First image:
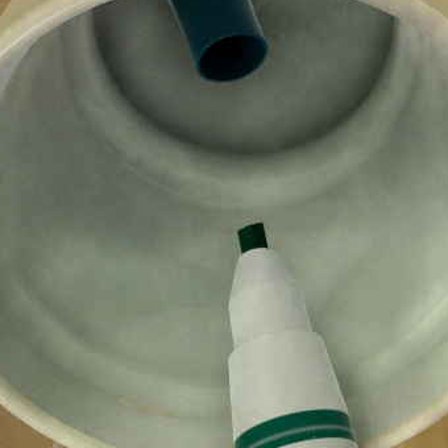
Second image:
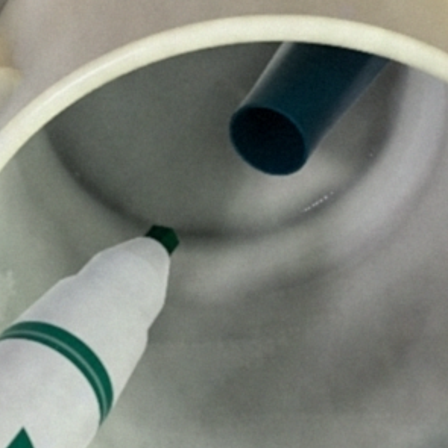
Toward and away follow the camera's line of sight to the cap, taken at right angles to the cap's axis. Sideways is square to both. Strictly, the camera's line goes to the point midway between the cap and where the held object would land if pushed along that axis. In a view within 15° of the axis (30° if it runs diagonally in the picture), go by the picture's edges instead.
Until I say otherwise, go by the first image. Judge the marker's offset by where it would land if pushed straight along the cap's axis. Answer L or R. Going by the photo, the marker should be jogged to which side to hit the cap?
R

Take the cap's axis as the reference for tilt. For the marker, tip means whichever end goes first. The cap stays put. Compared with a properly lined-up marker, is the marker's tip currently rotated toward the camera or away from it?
The tip is rotated 4° away from the camera.

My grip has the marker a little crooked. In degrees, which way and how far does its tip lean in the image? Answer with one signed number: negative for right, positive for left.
-7°

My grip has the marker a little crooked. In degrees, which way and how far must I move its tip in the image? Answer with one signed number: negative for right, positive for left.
7°
